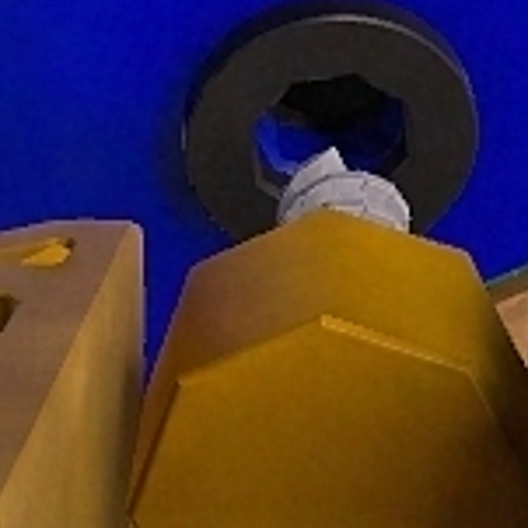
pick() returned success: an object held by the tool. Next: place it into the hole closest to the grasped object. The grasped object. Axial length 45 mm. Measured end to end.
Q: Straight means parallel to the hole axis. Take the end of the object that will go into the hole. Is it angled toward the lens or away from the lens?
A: Away from the lens

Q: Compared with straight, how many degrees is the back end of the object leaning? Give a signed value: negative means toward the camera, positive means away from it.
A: -11°

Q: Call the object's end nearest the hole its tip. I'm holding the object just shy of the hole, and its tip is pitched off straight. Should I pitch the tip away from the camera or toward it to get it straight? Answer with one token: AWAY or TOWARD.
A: TOWARD

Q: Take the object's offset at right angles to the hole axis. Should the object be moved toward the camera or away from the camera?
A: away from the camera

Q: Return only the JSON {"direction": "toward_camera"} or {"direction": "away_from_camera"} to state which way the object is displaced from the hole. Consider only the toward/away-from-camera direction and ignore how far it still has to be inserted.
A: {"direction": "toward_camera"}

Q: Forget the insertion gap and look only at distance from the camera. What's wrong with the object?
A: Too close to the camera.

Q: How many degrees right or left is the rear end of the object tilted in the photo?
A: 5° left.

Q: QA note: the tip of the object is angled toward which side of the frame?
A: Right

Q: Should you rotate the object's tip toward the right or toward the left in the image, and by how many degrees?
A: Toward the left, 5°
